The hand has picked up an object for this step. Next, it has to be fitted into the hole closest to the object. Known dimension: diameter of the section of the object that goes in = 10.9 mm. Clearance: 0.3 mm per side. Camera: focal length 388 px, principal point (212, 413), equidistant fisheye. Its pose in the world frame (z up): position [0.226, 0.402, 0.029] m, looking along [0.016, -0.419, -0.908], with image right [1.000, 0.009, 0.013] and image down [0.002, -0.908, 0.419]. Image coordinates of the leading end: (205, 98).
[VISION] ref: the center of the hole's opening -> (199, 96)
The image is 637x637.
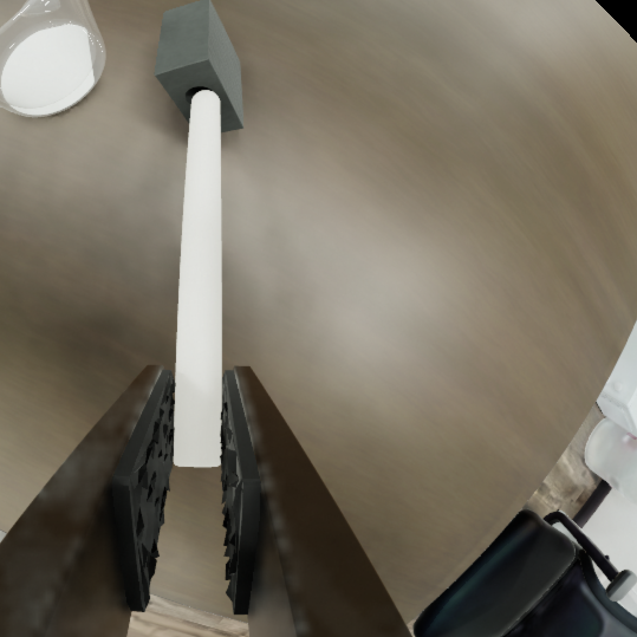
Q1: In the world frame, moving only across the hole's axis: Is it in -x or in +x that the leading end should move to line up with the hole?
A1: -x
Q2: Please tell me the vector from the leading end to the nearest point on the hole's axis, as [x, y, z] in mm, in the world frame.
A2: [-2.3, -0.2, -0.4]
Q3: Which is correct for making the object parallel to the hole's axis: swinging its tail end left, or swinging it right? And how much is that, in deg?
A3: Right, 1°
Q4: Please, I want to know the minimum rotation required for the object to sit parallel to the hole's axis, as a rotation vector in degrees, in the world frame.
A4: [9, 0, 0]
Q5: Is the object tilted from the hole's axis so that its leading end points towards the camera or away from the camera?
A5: Away
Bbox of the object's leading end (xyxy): [193, 88, 218, 107]
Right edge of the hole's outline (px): (215, 96)
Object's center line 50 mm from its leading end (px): (203, 183)
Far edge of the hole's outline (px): (199, 106)
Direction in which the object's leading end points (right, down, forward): [0.01, -0.99, 0.17]
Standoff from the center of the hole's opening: 0.15 cm
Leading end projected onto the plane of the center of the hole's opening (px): (206, 95)
